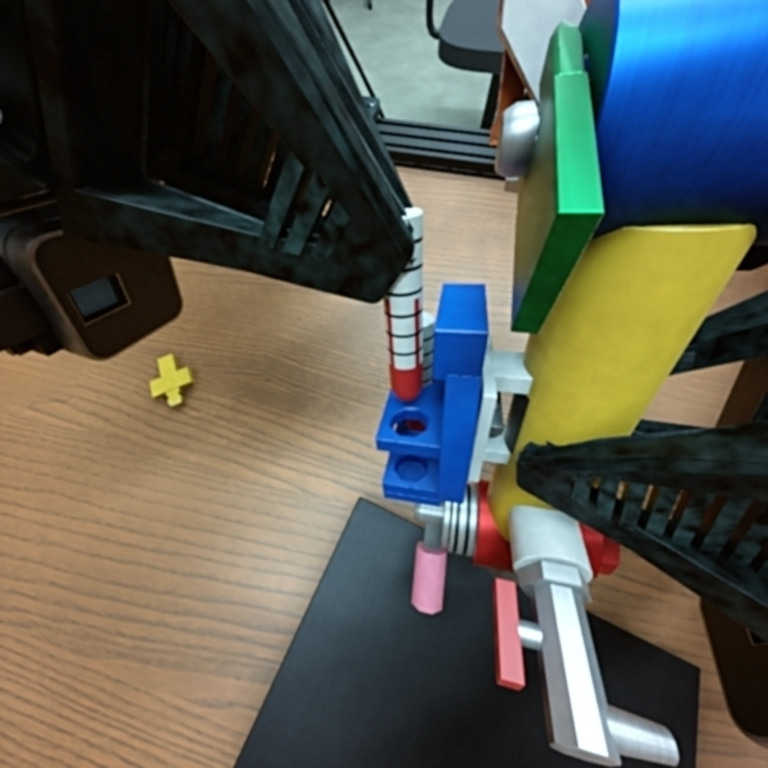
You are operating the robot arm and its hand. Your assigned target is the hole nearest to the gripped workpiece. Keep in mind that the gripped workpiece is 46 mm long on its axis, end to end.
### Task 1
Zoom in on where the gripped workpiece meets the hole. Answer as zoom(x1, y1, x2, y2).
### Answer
zoom(310, 260, 510, 460)
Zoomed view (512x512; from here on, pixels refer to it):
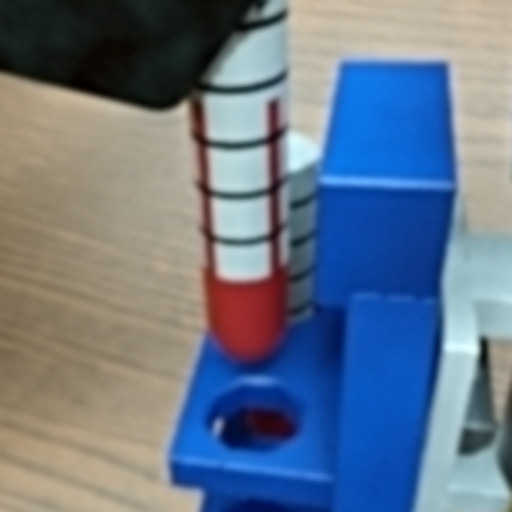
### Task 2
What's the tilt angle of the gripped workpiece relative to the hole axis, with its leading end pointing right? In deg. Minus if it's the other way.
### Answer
1
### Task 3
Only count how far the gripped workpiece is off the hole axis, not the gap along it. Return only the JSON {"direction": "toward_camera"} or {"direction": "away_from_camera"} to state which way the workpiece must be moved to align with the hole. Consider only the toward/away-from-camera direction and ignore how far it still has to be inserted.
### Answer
{"direction": "toward_camera"}
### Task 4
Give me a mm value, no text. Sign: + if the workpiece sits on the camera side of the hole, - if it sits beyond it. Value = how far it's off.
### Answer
-7.7
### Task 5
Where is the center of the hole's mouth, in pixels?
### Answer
(254, 413)
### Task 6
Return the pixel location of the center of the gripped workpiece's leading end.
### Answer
(247, 341)
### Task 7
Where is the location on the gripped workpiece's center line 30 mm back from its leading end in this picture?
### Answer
(236, 84)
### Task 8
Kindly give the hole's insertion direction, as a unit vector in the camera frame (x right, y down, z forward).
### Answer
[0.07, 0.77, 0.63]
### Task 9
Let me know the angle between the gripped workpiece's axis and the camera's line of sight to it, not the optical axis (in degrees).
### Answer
48°
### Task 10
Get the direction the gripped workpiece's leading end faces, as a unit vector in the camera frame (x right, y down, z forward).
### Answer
[0.08, 0.77, 0.63]
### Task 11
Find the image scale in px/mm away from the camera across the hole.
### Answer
6.8
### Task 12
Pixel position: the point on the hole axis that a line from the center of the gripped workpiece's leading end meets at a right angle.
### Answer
(253, 389)
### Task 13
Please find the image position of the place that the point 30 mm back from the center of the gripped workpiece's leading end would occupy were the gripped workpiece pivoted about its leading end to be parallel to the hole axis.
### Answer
(239, 83)
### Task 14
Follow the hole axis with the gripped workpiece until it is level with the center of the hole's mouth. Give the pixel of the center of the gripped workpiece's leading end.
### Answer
(248, 364)
